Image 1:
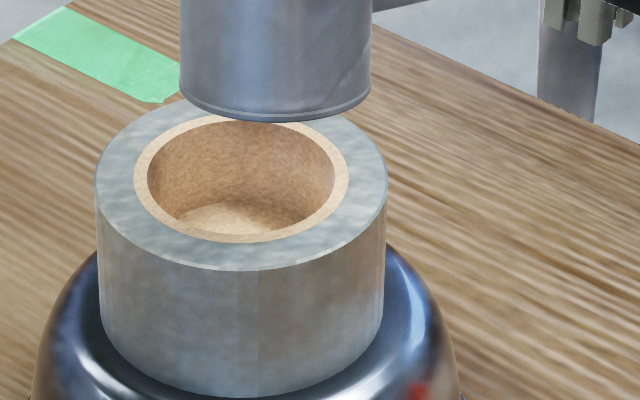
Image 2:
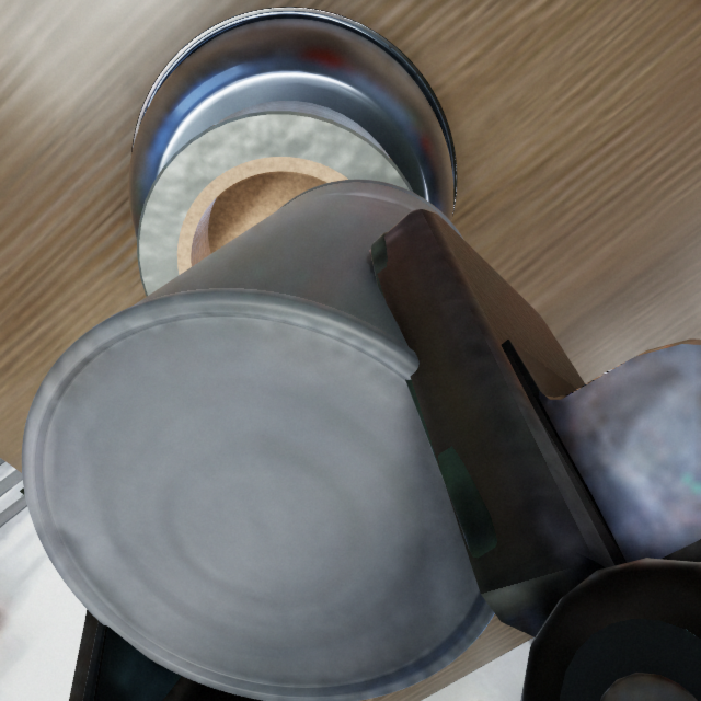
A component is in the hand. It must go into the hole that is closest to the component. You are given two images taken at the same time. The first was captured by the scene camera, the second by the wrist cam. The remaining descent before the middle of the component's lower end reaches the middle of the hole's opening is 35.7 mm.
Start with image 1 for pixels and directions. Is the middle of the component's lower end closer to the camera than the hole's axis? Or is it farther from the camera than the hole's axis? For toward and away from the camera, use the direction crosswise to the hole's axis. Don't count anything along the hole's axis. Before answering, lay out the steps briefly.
Image 1: leading end at [275, 86], hole at [241, 175]
Image 2: leading end at [359, 299], hole at [285, 267]
Let g be the gap along the axis, d the offset away from image 1's camera, and s the offset to the right in image 1
s ≈ 7.8 mm
In image 1 it looks 19.8 mm out along the axis: 0.8 g + 0.6 d - 0.01 s = 19.8
In image 2 it looks 14.1 mm across the axis (right is positive): -1.0 d = 14.1
Solving: g = 35.4 mm, d = -14.1 mm
Answer: closer
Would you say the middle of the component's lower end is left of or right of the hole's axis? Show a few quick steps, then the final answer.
Leading end at [275, 86], hole at [241, 175]
Gap along the axis ≈ 35.7 mm
Pushed straight in, it lands at [274, 212]
Its miss has a component of 33.3 px right
Scale that way ≈ 4.29 px/mm
Offset = 33.3 / 4.29 = 7.8 mm
Answer: right
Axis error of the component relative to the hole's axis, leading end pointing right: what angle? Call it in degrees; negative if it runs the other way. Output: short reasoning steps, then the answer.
Leading end at [275, 86]
10 mm back along its center line: [275, 44]
If it were straight, that would be at [275, 48]
The difference has a component of 0.1 px right
At about 4.55 px/mm, that's 0.1 / 4.55 = 0.0 mm
Its rear end leans asin(0.0 / 10) = 0° that way
Answer: 0
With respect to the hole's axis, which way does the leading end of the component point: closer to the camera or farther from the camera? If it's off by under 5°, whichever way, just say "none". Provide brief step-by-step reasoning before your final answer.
If it were straight, the component would be seen about 55° from end-on
It's seen about 67° from end-on
Its rear end leans 67 - 55 = 12° farther from the camera, so its leading end points closer to the camera
Answer: closer
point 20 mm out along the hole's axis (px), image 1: [240, 106]
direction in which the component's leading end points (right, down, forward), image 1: [-0.01, 0.90, 0.43]
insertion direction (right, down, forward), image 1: [-0.02, 0.79, 0.61]
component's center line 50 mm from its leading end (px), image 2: [291, 448]
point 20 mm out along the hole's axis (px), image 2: [281, 296]
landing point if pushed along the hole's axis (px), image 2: [349, 245]
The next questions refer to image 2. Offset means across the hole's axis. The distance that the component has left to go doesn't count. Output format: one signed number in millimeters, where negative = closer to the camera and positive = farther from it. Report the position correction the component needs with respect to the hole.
5.3
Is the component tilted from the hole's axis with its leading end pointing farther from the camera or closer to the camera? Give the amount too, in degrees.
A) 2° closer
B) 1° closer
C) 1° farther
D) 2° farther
D
